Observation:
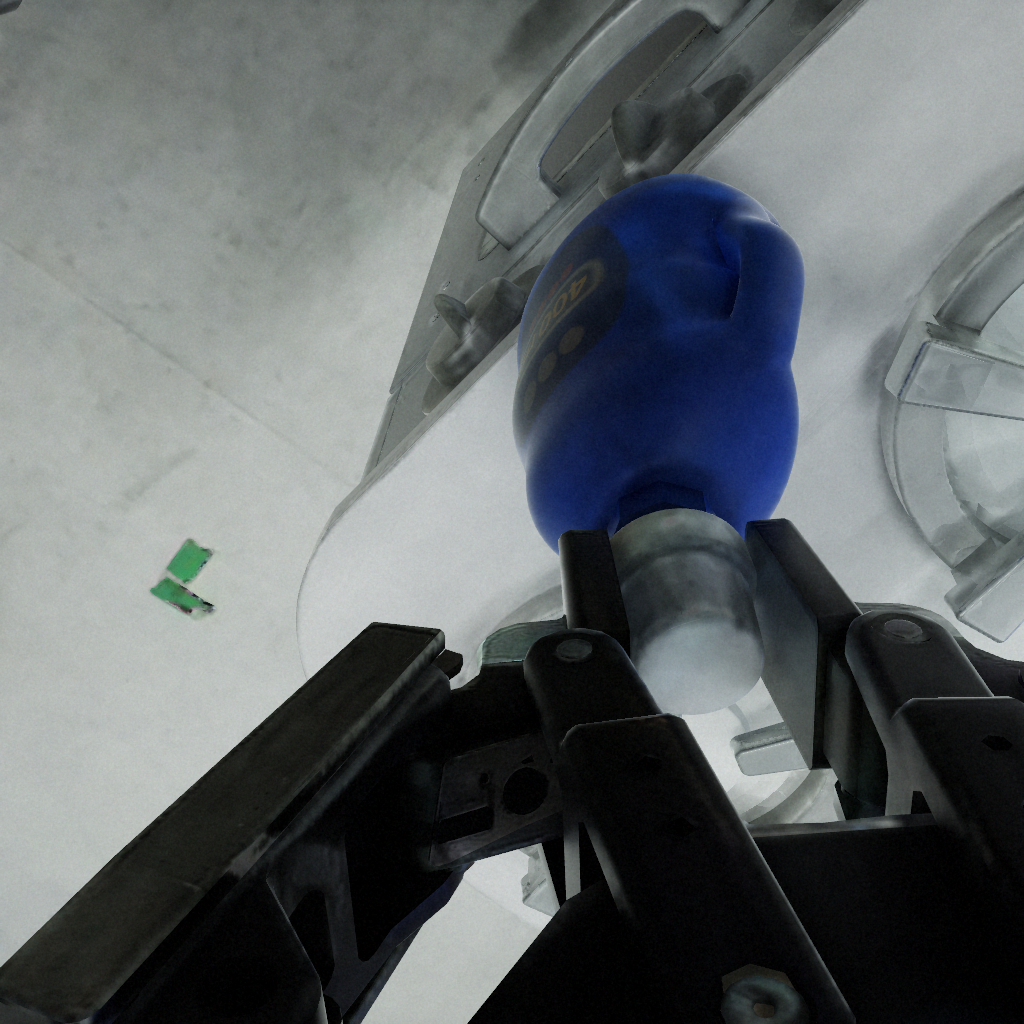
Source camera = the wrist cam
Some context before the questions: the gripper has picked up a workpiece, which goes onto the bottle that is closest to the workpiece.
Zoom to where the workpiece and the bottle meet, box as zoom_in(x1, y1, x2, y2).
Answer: zoom_in(530, 400, 810, 680)
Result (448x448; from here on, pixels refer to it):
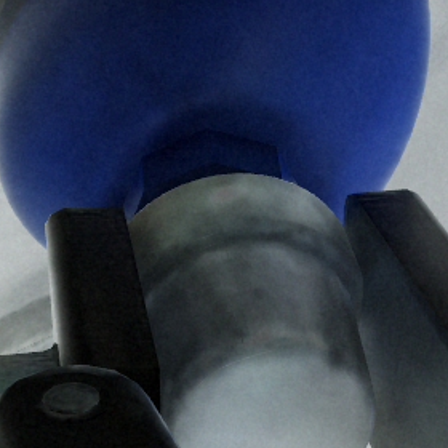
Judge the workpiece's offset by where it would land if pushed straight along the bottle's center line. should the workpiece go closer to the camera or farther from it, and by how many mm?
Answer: farther from the camera, 1.7 mm
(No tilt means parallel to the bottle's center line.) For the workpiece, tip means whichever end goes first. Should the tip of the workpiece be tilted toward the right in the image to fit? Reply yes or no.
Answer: yes
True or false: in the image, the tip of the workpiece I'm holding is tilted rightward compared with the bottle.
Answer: False
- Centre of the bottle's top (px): (216, 243)
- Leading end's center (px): (226, 274)
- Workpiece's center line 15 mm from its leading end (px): (254, 368)
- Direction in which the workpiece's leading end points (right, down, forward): [-0.05, -0.53, 0.85]
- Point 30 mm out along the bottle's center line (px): (237, 434)
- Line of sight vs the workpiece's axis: 36.9 degrees
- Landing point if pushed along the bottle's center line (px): (221, 228)
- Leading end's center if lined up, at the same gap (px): (221, 288)
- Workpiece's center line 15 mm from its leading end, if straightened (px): (237, 369)
